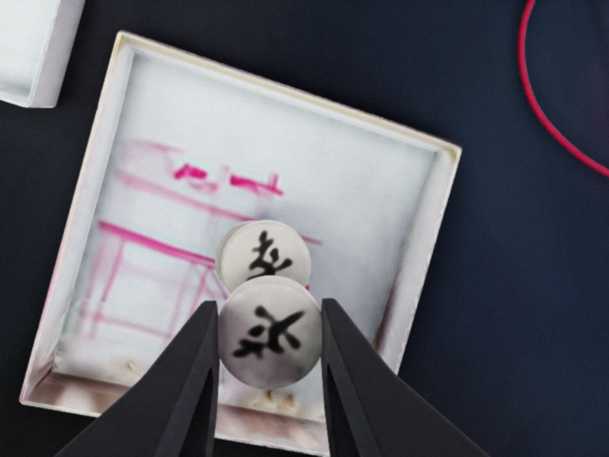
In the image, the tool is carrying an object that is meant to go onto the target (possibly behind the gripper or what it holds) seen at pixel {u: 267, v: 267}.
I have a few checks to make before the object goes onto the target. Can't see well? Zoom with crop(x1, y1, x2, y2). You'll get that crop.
crop(150, 140, 420, 410)
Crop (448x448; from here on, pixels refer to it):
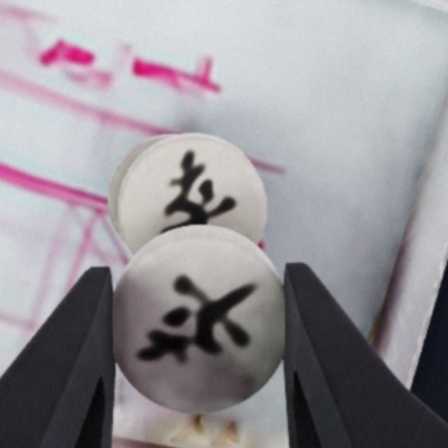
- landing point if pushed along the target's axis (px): [191, 282]

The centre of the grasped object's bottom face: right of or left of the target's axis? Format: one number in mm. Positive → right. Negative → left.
-0.8

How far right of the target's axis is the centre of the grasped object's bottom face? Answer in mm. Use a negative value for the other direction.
-0.8
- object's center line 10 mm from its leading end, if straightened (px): [207, 325]

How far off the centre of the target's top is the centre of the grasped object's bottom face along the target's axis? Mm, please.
Hard to tell when looking along the axis: about 6 to 20 mm. A look from the side would settle it.
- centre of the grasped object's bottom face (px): [200, 306]
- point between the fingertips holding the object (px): [199, 295]
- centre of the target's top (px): [195, 212]

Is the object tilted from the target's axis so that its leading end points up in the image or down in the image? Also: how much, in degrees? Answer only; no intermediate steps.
0°

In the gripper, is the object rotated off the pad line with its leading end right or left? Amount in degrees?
0°

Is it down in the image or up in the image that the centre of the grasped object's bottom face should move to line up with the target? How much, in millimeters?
up, 12.5 mm

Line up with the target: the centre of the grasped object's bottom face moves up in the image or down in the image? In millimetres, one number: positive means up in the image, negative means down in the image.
12.5
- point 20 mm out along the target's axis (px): [208, 233]

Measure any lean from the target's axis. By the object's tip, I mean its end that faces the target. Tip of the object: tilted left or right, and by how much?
Right by 7°

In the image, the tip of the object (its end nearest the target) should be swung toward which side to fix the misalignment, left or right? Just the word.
left
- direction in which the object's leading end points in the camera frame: [-0.07, -0.07, 1.00]
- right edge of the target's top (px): [268, 209]
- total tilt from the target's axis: 7°
